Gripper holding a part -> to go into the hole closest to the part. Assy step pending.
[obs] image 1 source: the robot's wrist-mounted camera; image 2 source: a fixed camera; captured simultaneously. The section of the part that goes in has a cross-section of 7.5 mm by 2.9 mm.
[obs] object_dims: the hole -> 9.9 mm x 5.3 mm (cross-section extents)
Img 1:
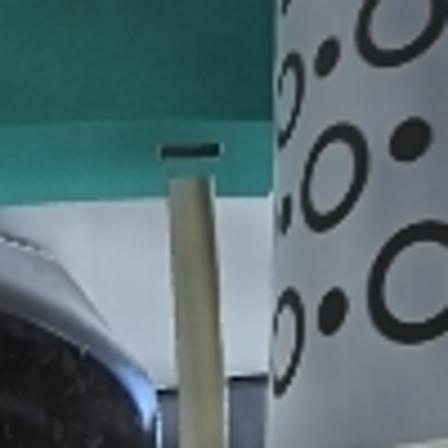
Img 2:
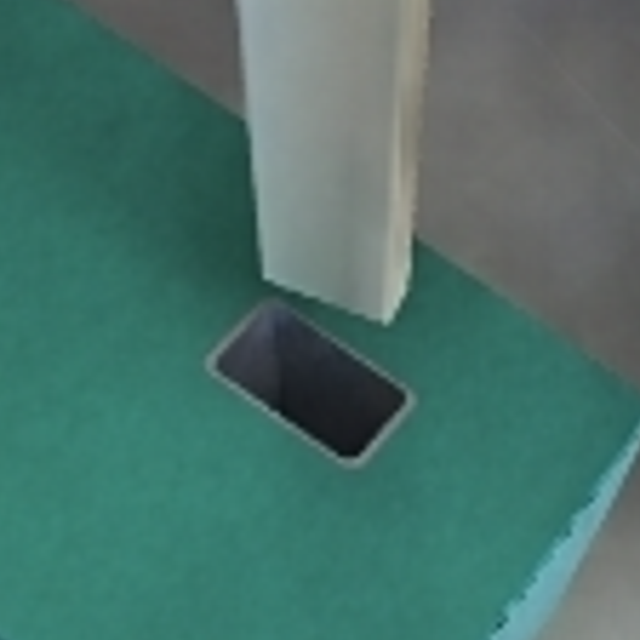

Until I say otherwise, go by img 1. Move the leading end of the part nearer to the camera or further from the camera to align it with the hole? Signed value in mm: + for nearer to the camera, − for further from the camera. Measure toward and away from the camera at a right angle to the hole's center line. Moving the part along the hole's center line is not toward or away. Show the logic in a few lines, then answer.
Img 1: leading end at [190, 180], hole at [189, 151]
Img 2: leading end at [335, 280], hole at [311, 381]
Let g be the gap along the axis, d the offset away from img 1's camera, and s the offset to the right in img 1
s ≈ -0.4 mm
In img 1 it looks 4.8 mm out along the axis: 0.9 g + 0.44 d = 4.8
In img 2 it looks 5.4 mm out along the axis: 0.41 g - 0.78 d - 0.48 s = 5.4
Solving: g = 6.8 mm, d = -3.1 mm
Answer: -3.1
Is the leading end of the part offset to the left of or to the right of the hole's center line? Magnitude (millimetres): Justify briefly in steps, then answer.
Leading end at [190, 180], hole at [189, 151]
Gap along the axis ≈ 6.9 mm
Pushed straight in, it lands at [186, 144]
Its miss has a component of 2.2 px to the left
Scale that way ≈ 6.13 px/mm
Offset = 2.2 / 6.13 = 0.4 mm
Answer: left, 0.4 mm
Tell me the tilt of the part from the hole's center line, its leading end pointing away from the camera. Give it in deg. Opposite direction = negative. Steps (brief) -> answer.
If it were straight, the part would be seen about 65° from end-on
It's seen about 64° from end-on
Its back end leans 65 - 64 = 1° nearer to the camera, so its leading end points further from the camera
Answer: 1
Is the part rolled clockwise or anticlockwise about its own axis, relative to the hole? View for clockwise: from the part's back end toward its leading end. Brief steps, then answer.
Across its leading end, its midline runs from [167, 182] to [212, 178]
Matched to the hole, that would run from [167, 180] to [212, 180]
So it's rolled about 15° anticlockwise
Answer: anticlockwise
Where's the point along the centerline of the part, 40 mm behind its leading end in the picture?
[204, 409]
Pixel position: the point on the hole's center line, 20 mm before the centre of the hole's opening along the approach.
[199, 258]
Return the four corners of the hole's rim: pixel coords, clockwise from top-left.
[160, 145], [221, 144], [217, 158], [158, 159]
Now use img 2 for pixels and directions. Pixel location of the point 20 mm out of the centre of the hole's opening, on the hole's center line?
[309, 198]
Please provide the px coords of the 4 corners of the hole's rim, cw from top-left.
[272, 300], [410, 395], [351, 465], [209, 366]
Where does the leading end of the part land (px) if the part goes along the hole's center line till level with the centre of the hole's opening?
[334, 336]
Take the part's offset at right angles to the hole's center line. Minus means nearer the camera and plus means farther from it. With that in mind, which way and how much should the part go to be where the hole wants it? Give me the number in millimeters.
-2.8 mm
